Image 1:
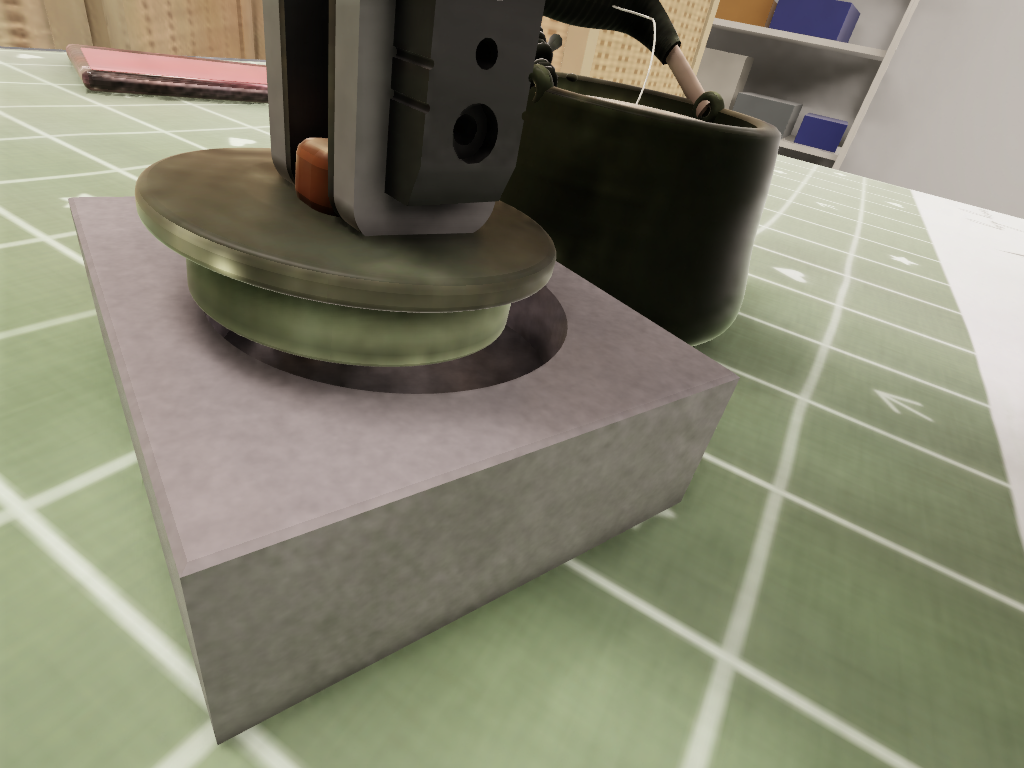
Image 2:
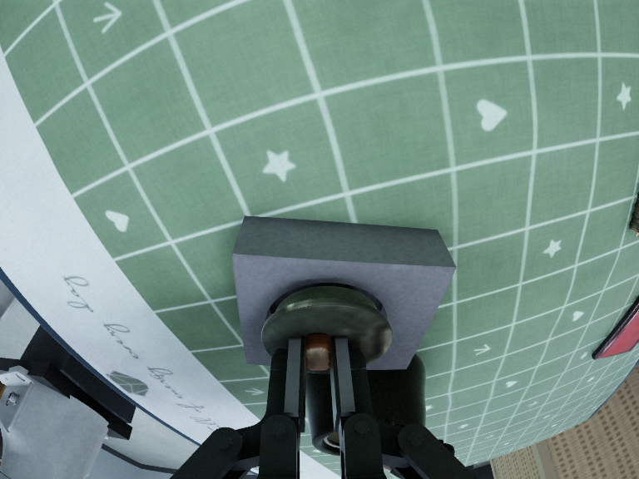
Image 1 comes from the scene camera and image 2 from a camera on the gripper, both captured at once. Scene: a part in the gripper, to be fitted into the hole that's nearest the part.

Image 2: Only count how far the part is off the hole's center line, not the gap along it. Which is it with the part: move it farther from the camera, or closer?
Move it farther from the camera, 7.3 mm.

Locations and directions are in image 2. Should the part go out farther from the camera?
Yes

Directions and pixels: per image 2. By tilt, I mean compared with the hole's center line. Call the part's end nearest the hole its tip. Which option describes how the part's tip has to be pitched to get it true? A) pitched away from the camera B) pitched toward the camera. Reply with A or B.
A

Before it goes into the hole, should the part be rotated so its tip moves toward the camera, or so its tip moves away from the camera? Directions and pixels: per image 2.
It should be rotated so its tip moves away from the camera.

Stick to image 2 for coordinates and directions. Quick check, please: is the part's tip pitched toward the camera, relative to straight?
Yes
